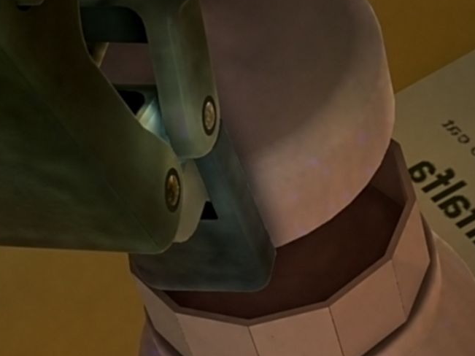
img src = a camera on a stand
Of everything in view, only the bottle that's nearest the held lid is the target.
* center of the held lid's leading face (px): (227, 128)
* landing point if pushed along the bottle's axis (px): (240, 168)
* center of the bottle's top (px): (265, 207)
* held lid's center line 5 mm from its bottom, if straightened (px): (221, 108)
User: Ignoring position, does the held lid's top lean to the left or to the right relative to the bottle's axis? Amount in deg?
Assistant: 0 degrees
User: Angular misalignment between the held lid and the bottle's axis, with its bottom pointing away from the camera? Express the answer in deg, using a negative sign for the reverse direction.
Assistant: 4
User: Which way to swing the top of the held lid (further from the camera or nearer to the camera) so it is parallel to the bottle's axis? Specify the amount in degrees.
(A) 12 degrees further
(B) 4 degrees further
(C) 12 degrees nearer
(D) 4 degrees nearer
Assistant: B
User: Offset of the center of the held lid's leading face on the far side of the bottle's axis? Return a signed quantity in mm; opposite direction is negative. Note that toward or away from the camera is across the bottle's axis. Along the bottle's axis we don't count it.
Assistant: 11.5
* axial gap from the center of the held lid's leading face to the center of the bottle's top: 10.6 mm
